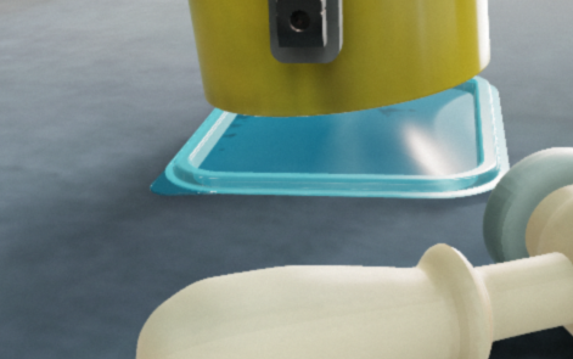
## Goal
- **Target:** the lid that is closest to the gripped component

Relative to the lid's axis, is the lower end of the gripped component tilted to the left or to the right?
right
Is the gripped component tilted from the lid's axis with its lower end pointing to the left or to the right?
right
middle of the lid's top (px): (345, 116)
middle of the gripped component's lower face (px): (343, 73)
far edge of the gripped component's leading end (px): (342, 43)
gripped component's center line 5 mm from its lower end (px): (341, 60)
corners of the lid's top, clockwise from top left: (242, 73), (488, 69), (504, 182), (157, 176)
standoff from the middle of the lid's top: 17 mm
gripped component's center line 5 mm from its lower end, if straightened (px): (343, 60)
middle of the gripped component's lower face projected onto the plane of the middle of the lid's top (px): (343, 117)
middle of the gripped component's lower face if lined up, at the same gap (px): (344, 72)
